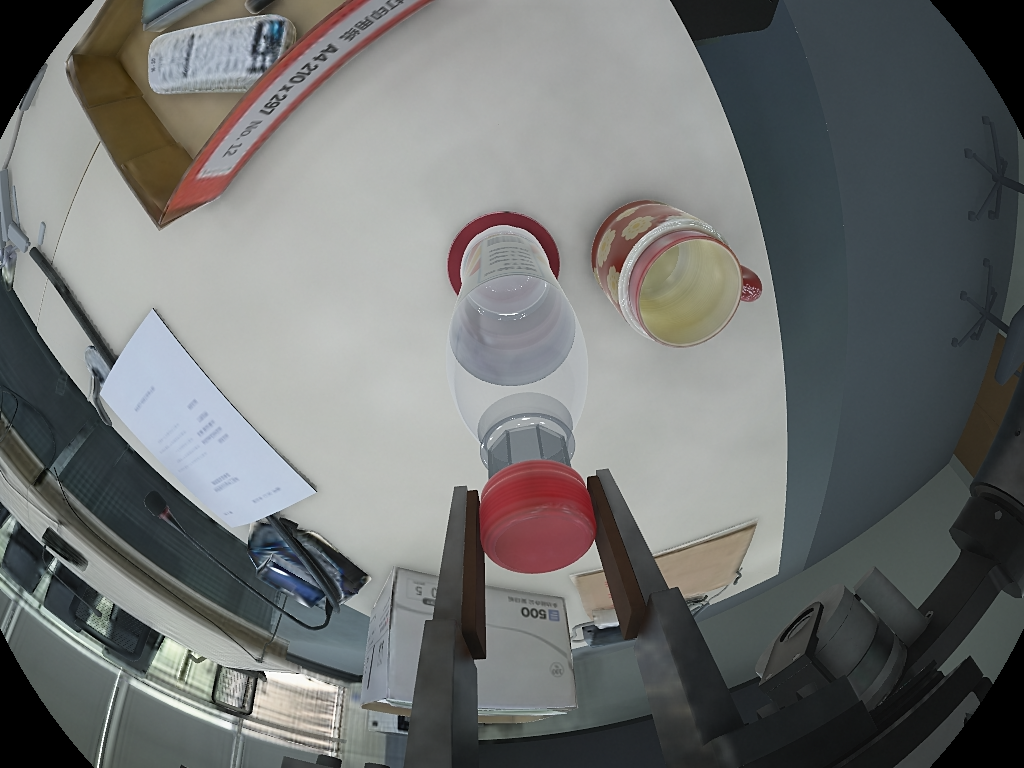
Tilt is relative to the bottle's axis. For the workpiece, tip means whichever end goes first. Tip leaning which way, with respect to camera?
Away from the camera.
